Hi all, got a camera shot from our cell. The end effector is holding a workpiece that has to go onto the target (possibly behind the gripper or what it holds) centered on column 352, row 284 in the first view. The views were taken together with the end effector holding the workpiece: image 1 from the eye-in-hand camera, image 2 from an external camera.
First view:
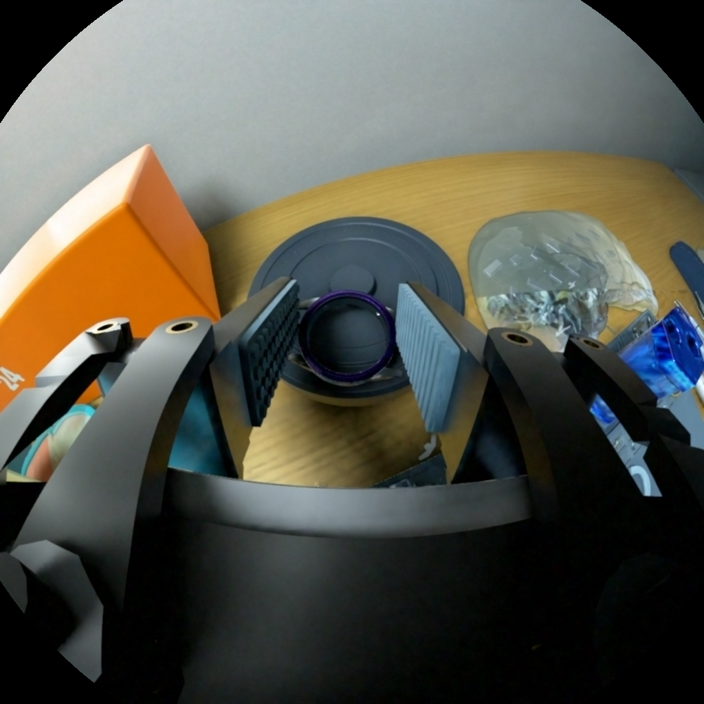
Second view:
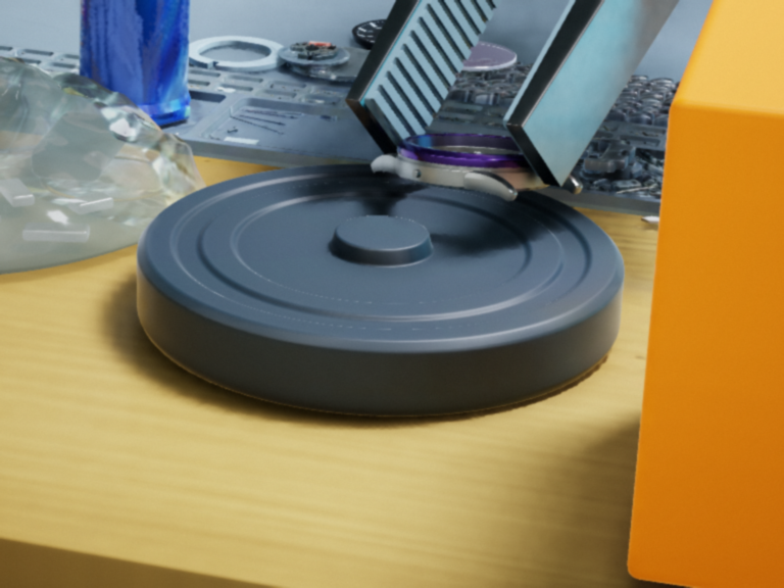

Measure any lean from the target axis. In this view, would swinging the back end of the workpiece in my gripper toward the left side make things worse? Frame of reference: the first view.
No

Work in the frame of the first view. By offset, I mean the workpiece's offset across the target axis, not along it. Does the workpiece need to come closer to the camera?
No.

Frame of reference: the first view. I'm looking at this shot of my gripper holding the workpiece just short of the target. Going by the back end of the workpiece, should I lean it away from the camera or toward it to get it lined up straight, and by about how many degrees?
Away from the camera, 10°

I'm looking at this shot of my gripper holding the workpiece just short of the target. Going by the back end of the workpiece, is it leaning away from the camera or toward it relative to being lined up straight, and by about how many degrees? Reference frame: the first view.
Toward the camera, 10°

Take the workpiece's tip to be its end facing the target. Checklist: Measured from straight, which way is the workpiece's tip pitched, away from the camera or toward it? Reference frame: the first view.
The tip is pitched 10° away from the camera.

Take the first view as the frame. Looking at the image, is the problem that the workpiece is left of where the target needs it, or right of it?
It's left of it.

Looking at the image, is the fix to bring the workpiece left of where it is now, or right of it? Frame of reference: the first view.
The fix is to bring it right.

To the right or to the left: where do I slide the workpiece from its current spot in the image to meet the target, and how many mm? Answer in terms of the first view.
To the right, 6.2 mm
